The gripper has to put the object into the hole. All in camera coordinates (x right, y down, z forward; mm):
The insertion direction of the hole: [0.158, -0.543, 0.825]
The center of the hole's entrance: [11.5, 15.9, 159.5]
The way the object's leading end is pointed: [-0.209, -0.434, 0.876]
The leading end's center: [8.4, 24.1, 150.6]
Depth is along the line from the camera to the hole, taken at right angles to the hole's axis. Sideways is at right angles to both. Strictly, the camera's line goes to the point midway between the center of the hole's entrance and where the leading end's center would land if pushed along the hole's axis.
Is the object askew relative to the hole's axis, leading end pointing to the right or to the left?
Left

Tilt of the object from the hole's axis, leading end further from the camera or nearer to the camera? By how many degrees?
Further, 9 degrees

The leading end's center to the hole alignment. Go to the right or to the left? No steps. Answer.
Right

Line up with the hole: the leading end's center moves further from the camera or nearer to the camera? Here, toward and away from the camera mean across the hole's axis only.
Nearer
